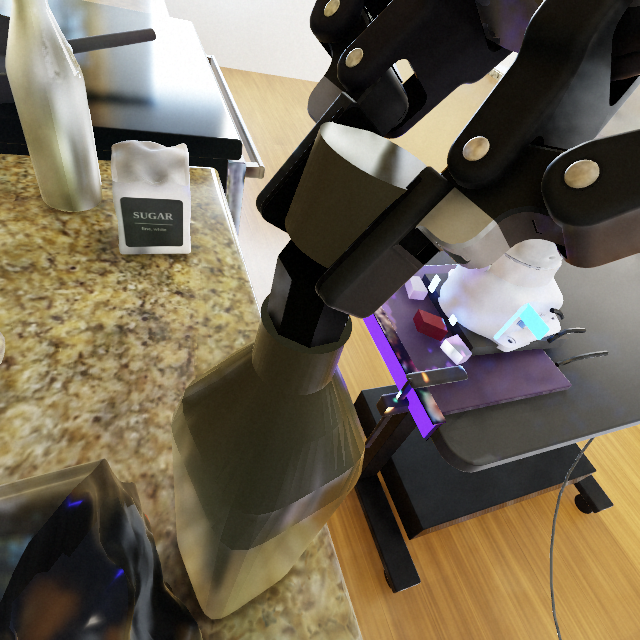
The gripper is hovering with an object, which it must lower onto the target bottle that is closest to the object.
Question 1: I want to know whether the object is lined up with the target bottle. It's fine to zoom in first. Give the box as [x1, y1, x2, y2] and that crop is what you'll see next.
[230, 100, 450, 320]
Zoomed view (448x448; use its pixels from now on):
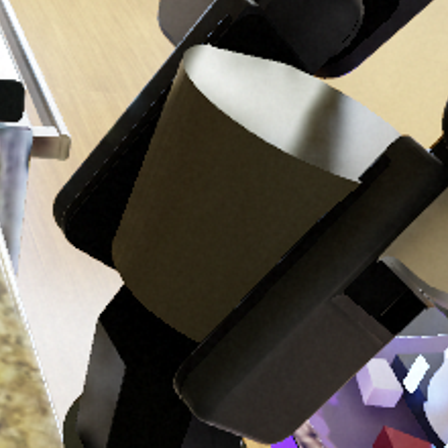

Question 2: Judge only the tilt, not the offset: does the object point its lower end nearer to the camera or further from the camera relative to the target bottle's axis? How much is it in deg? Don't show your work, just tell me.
5° nearer

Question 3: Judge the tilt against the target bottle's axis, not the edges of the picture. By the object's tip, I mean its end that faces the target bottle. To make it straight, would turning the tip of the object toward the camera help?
No

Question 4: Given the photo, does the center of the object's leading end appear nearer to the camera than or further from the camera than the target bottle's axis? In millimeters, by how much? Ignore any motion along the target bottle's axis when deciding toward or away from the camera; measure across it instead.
2.8 mm further

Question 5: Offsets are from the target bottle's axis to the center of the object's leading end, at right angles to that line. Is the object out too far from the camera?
Yes

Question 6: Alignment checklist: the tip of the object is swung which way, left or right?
left

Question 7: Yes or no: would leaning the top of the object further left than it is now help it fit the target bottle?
yes
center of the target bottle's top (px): (192,332)
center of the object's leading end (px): (221,288)
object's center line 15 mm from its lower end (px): (269,191)
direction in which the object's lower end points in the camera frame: [-0.37, 0.69, 0.63]
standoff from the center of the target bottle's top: 6.6 mm
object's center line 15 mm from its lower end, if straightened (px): (253,190)
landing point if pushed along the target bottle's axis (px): (209,325)
